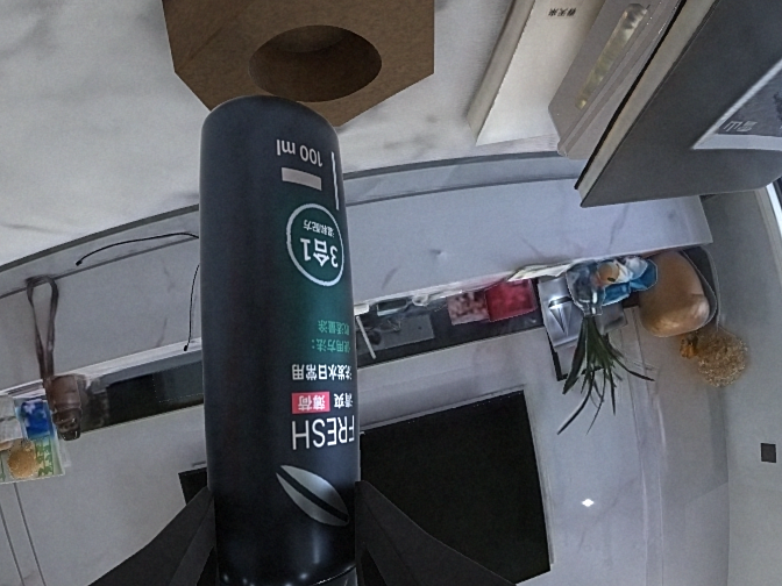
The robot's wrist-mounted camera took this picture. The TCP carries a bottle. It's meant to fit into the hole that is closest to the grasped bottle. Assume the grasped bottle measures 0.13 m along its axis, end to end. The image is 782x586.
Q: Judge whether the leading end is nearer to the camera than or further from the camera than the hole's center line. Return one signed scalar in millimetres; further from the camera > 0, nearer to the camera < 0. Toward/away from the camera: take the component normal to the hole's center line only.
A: -8
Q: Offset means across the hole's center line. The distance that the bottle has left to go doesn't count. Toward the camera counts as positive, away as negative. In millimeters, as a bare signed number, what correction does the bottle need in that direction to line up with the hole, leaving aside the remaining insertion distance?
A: -8
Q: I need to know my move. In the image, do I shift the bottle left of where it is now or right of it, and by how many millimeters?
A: Right of it, 17 mm
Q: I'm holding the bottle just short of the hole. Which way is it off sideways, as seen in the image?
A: Left.
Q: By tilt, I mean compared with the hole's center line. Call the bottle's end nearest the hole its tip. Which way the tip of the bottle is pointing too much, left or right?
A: It points too much to the right.
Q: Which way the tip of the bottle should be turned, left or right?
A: It should be turned to the left.
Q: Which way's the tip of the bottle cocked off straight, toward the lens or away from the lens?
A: Away
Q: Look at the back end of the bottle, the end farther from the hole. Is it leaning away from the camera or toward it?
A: Toward it
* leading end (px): x=271, y=124
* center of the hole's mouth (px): x=317, y=67
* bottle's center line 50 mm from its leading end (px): x=278, y=307
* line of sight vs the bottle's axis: 58°
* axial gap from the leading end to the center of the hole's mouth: 20 mm
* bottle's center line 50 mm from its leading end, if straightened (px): x=317, y=302
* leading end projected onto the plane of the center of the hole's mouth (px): x=255, y=68
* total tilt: 11°
